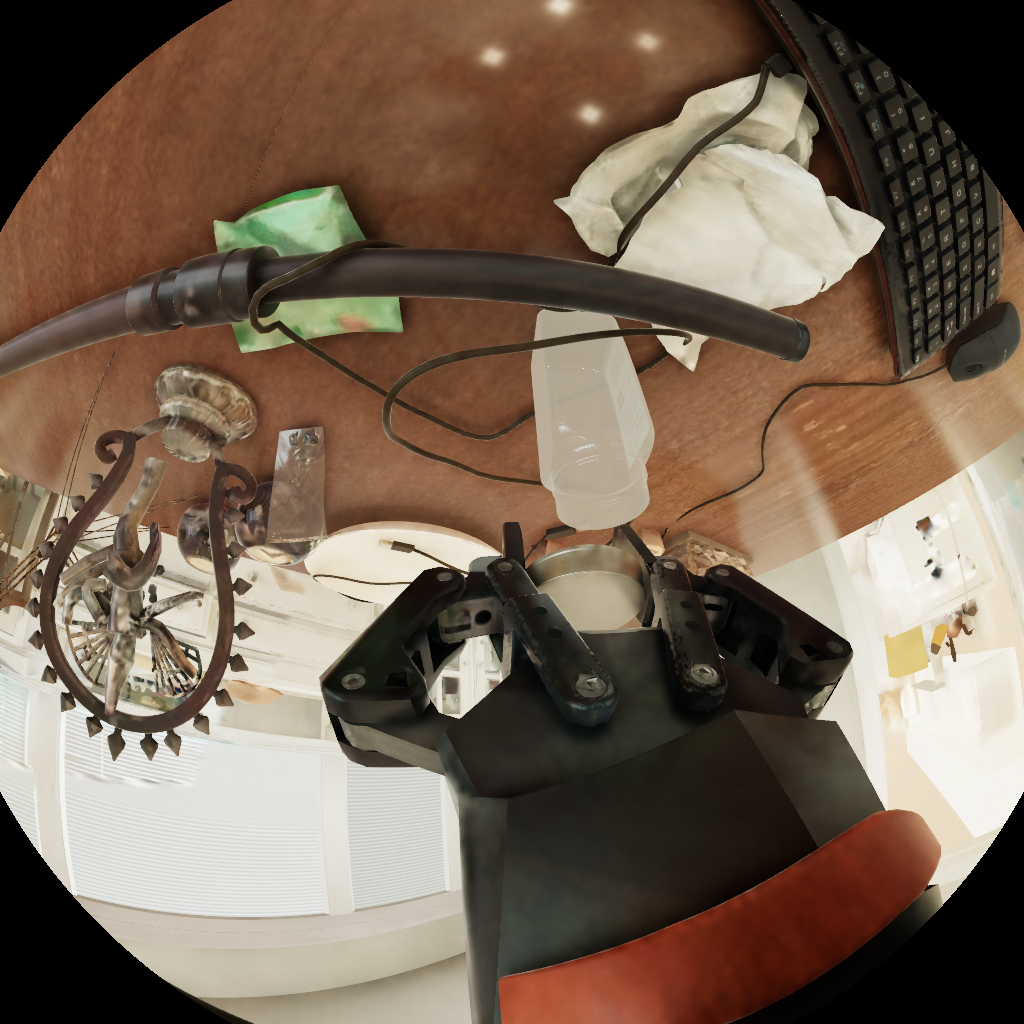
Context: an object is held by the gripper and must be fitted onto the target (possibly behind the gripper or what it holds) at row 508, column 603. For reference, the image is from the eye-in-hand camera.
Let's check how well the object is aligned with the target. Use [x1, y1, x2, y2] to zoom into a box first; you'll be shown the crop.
[470, 420, 700, 650]
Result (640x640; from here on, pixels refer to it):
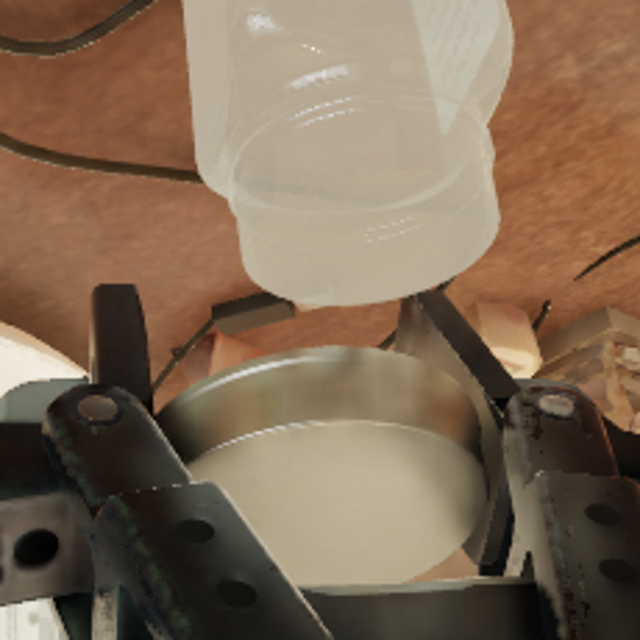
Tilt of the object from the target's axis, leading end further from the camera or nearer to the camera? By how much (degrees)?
further, 15.4 degrees
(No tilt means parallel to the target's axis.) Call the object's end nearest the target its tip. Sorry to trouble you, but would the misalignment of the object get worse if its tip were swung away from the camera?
Yes
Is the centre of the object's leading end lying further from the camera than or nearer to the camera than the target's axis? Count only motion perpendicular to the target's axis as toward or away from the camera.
further
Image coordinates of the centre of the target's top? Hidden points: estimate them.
x=372, y=245
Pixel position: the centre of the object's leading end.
x=307, y=457
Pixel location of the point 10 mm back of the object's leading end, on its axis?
x=316, y=523
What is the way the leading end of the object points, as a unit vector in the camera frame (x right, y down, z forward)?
[-0.01, -0.70, 0.71]
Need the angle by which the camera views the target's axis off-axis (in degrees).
61.1 degrees
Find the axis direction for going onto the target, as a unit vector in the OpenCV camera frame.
[-0.05, -0.87, 0.50]
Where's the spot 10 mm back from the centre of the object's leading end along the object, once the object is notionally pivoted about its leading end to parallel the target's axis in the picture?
x=316, y=531
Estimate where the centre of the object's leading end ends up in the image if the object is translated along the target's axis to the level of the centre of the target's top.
x=282, y=265
